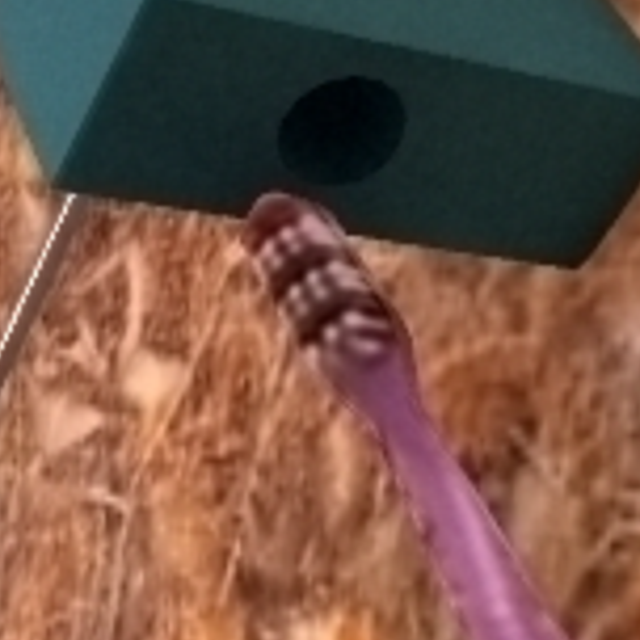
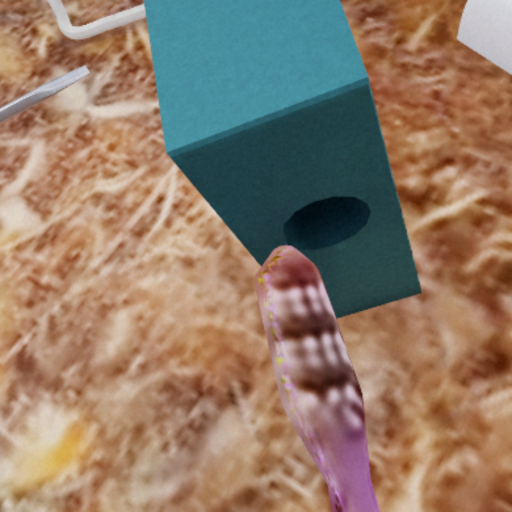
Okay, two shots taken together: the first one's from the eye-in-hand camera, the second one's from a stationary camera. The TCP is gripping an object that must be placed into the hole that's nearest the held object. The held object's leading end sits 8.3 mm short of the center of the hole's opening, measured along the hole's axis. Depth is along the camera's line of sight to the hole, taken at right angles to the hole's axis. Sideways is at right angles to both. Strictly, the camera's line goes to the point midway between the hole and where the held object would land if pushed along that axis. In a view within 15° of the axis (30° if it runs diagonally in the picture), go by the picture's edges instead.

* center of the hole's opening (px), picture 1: (341, 133)
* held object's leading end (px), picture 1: (277, 210)
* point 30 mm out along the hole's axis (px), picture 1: (431, 287)
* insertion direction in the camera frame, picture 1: [-0.32, -0.62, 0.71]
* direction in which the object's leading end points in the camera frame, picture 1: [-0.33, -0.61, 0.72]
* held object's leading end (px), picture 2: (281, 255)
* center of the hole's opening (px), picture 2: (324, 225)
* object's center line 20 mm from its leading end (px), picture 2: (308, 361)
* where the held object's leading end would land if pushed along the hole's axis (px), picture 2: (272, 216)
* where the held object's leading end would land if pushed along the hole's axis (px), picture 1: (255, 169)
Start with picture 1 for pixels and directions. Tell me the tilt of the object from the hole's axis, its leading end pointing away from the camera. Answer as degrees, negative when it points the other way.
0
